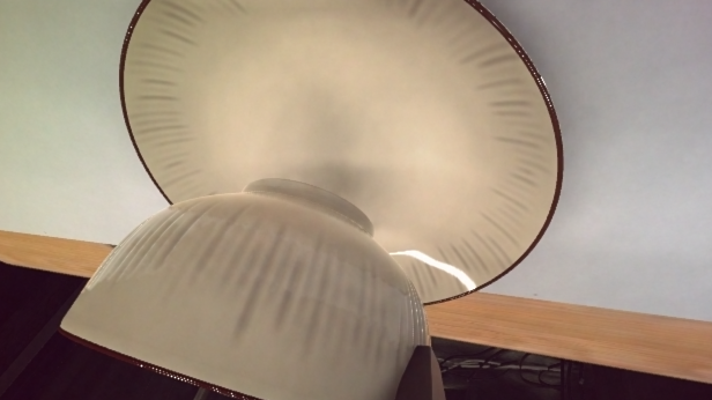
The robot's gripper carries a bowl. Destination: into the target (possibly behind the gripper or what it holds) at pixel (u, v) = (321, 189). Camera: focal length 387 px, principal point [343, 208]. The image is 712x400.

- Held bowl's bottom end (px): [309, 213]
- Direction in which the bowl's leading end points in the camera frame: [0.27, -0.87, 0.40]
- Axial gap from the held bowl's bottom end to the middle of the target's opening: 13.8 mm
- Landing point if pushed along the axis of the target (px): [319, 191]
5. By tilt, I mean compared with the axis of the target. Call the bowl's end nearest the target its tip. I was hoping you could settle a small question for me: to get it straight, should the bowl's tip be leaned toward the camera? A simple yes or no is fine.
No
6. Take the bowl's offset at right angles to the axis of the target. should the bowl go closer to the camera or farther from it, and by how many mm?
closer to the camera, 1.3 mm
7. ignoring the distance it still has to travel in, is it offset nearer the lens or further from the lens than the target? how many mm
further from the lens, 1.3 mm
